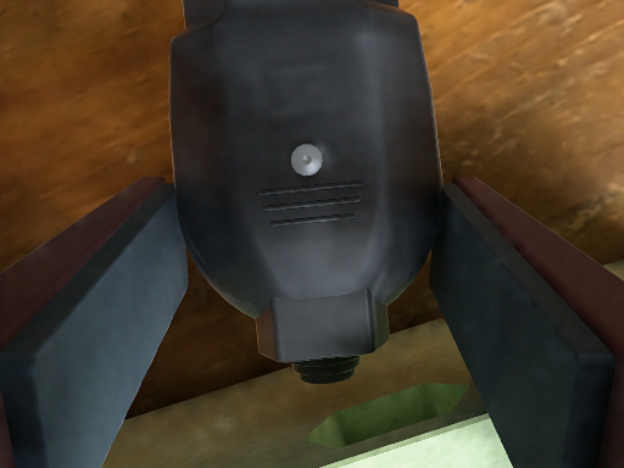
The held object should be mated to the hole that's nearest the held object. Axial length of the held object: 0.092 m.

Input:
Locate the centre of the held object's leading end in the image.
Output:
(327, 376)
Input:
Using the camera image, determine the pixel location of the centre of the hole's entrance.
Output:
(386, 412)
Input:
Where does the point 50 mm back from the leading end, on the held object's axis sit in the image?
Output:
(298, 83)
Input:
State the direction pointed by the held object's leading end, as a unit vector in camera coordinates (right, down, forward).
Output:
[0.10, 0.99, 0.05]
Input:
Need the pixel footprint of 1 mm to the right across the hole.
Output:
6.5
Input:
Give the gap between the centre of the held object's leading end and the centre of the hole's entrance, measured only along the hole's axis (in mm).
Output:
6 mm
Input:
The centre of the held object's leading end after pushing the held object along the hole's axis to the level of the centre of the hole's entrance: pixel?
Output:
(338, 409)
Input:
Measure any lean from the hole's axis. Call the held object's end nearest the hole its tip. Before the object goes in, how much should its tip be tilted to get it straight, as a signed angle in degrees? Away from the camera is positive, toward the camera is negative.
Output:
-5.9°
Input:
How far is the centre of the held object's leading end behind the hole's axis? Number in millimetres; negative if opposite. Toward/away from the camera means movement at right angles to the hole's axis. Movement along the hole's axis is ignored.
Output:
11
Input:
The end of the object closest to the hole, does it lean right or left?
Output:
It leans left.
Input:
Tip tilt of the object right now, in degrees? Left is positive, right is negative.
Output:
+12.2°
